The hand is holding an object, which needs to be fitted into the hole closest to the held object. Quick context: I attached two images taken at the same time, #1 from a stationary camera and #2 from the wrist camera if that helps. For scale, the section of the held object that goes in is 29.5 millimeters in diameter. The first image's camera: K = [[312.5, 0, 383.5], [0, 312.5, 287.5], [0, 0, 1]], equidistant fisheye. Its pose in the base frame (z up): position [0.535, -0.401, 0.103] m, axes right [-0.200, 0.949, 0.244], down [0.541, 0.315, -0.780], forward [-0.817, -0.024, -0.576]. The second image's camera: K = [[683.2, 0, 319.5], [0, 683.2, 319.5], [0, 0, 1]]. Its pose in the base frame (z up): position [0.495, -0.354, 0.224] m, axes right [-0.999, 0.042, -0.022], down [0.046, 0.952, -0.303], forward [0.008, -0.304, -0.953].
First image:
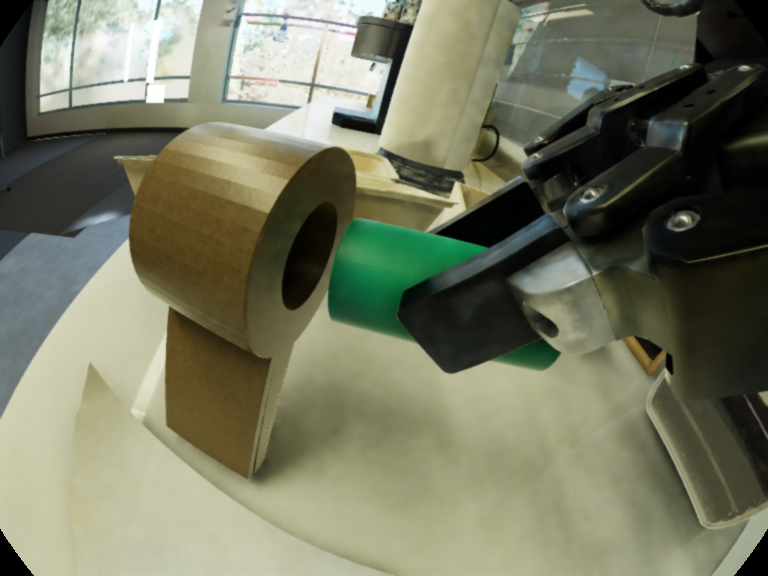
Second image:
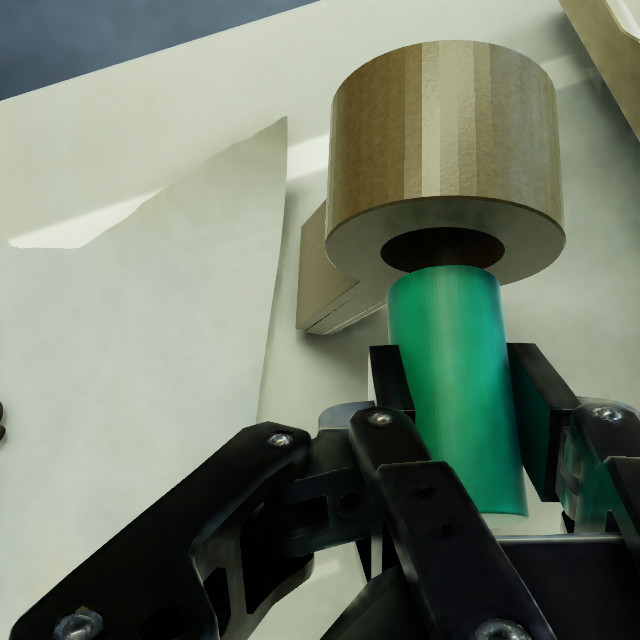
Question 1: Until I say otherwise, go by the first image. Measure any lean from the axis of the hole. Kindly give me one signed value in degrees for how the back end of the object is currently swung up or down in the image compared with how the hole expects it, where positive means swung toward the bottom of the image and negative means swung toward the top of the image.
-7°
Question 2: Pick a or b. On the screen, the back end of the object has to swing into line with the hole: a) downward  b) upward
a
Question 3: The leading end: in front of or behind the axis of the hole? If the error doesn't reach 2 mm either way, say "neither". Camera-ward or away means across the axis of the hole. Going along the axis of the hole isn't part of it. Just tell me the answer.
neither
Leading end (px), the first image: (346, 270)
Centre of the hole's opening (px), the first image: (312, 257)
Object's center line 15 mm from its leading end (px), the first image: (399, 282)
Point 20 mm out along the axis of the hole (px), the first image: (377, 282)
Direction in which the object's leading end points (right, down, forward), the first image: [-0.97, -0.24, 0.11]
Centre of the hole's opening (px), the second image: (441, 253)
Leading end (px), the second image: (442, 291)
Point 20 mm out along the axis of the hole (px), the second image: (442, 325)
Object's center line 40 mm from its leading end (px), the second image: (457, 441)
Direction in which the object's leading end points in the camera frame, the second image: [-0.02, -0.91, 0.41]
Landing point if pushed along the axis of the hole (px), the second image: (441, 253)
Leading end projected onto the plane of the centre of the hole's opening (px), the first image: (312, 256)
